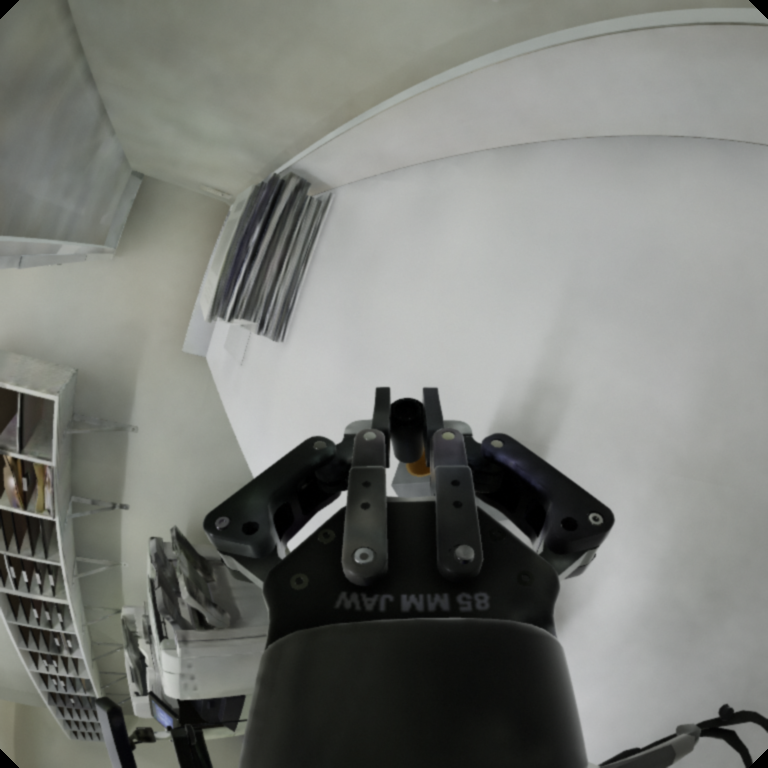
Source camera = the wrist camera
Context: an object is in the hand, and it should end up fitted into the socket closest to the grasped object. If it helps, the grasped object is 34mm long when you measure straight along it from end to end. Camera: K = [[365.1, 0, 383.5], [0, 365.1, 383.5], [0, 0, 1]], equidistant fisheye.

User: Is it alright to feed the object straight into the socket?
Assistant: No. Tilt the object's back end 15° left and 18° away from the camera, pivoting on its leading end. Shift the object 6.3 mm right and 6.0 mm away from the camera. Then guide it straight in.
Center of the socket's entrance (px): [425, 460]
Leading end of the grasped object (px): [408, 451]
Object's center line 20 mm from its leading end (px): [407, 427]
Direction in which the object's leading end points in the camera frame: [0.08, 0.73, 0.68]
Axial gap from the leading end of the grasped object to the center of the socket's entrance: 16.8 mm
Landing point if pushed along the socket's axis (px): [419, 471]
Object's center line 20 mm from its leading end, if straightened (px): [394, 424]
